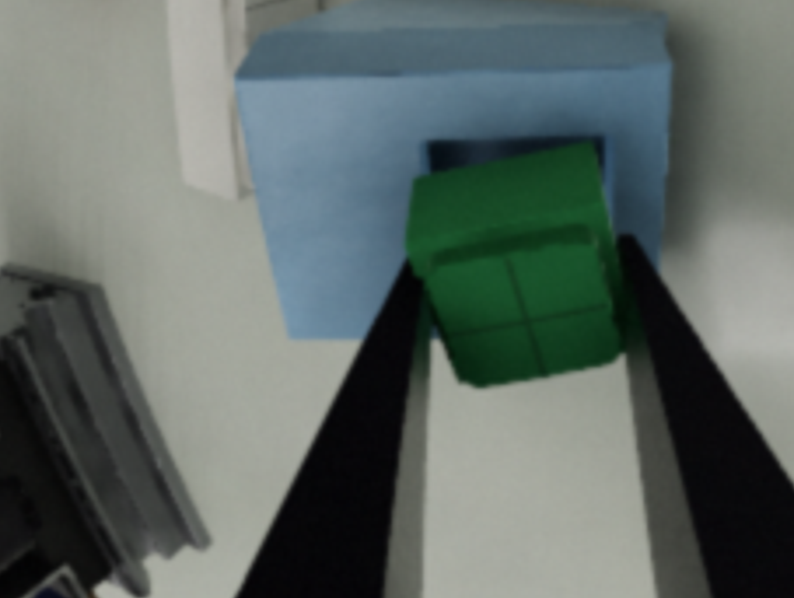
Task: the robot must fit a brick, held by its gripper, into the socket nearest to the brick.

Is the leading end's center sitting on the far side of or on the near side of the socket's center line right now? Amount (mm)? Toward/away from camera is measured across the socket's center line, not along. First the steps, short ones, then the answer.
Leading end at (522, 233), socket at (519, 219)
Gap along the axis ≈ 7.0 mm
Pushed straight in, it lands at (521, 211)
Its miss has a component of 7.7 px to the near side
Scale that way ≈ 4.43 px/mm
Offset = 7.7 / 4.43 = 1.7 mm
Final answer: 1.7 mm to the near side
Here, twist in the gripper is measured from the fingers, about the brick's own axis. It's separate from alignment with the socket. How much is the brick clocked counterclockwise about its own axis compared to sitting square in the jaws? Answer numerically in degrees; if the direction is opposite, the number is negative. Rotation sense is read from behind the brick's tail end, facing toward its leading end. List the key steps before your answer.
Across its leading end, its midline runs from (437, 249) to (609, 215)
Square in the fingers, that would run from (433, 234) to (610, 231)
So it's rolled about 13° counterclockwise
Final answer: +13
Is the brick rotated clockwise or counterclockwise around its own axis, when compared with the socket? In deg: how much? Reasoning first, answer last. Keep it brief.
Across its leading end, its midline runs from (437, 249) to (609, 215)
Matched to the socket, that would run from (433, 235) to (610, 229)
So it's rolled about 11° counterclockwise
Final answer: 11° counterclockwise
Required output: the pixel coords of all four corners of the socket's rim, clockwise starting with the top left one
(418, 140), (614, 134), (610, 286), (434, 293)
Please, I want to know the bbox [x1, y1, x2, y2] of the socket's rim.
[418, 134, 614, 293]
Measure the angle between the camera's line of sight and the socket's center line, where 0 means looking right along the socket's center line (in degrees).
35
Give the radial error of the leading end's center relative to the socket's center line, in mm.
1.8
